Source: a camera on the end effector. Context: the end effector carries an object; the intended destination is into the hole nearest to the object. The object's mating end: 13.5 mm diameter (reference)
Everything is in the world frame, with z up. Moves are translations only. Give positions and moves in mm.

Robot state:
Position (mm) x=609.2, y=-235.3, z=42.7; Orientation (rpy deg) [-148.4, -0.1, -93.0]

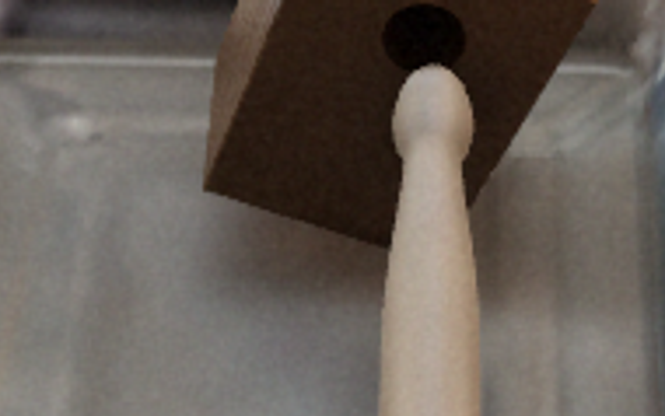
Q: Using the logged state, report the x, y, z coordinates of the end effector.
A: x=609.2, y=-235.3, z=42.7
